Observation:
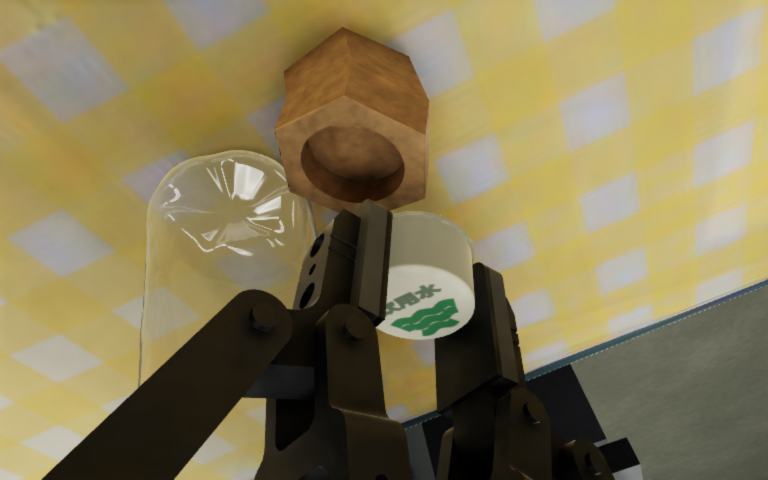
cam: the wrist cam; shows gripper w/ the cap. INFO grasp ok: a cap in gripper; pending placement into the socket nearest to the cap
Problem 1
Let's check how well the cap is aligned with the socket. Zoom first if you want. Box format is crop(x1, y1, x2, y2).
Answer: crop(270, 40, 660, 430)
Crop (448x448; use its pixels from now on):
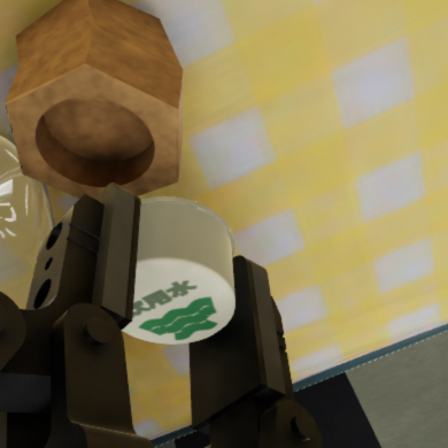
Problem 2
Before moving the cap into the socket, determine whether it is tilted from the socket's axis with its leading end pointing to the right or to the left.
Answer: left
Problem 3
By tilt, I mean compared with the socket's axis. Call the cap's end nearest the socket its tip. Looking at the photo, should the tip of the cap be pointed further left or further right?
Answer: It should be pointed further right.
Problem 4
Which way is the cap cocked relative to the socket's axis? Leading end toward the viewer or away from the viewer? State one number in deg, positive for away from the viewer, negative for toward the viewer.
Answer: +4
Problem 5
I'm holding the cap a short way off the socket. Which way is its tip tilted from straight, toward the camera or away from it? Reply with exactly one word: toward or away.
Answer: away
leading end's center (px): (167, 244)
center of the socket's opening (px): (94, 145)
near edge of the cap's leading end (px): (179, 196)
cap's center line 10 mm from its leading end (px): (165, 276)
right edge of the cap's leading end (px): (232, 253)
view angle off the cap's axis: 47 degrees
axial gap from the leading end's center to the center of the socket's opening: 31.1 mm
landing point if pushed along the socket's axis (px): (177, 154)
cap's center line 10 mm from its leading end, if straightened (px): (163, 278)
